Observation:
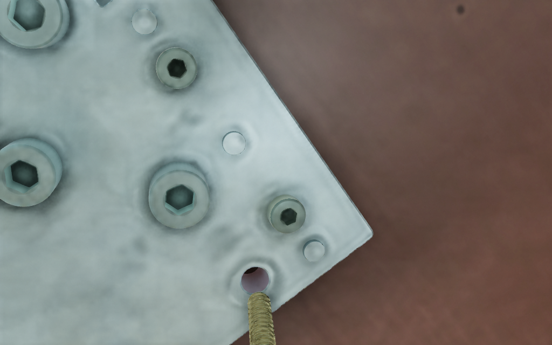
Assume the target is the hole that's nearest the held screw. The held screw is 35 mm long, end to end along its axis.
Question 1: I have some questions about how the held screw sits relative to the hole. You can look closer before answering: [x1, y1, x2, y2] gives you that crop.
[180, 215, 310, 345]
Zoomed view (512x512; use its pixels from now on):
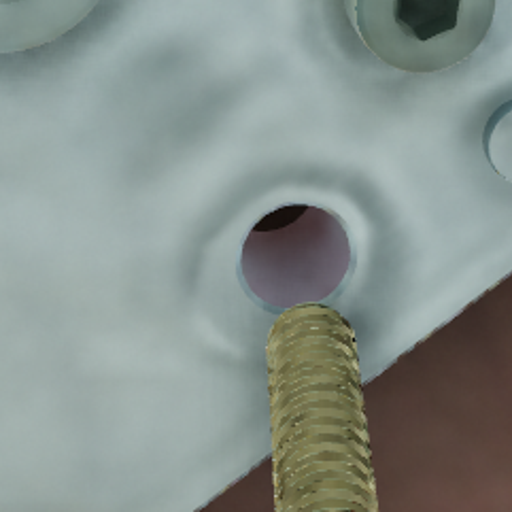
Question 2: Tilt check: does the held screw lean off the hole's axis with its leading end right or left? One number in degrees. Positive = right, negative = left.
8
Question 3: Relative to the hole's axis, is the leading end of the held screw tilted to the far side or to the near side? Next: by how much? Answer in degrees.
near side, 1°
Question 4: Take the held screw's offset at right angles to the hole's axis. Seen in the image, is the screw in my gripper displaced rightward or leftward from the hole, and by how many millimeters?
Leftward, 0.8 mm
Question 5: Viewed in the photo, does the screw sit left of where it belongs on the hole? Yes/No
Yes
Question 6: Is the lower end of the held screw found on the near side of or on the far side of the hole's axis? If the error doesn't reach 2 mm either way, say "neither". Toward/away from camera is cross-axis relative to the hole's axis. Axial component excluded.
neither
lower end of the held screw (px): (310, 333)
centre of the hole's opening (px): (296, 259)
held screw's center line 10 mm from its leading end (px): (319, 429)
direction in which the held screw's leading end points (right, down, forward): [-0.07, -0.28, 0.96]
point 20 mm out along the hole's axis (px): (360, 418)
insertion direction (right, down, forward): [-0.19, -0.22, 0.96]
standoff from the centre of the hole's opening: 9.2 mm
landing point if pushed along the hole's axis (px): (284, 265)
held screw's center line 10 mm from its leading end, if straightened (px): (343, 418)
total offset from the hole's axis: 0.8 mm
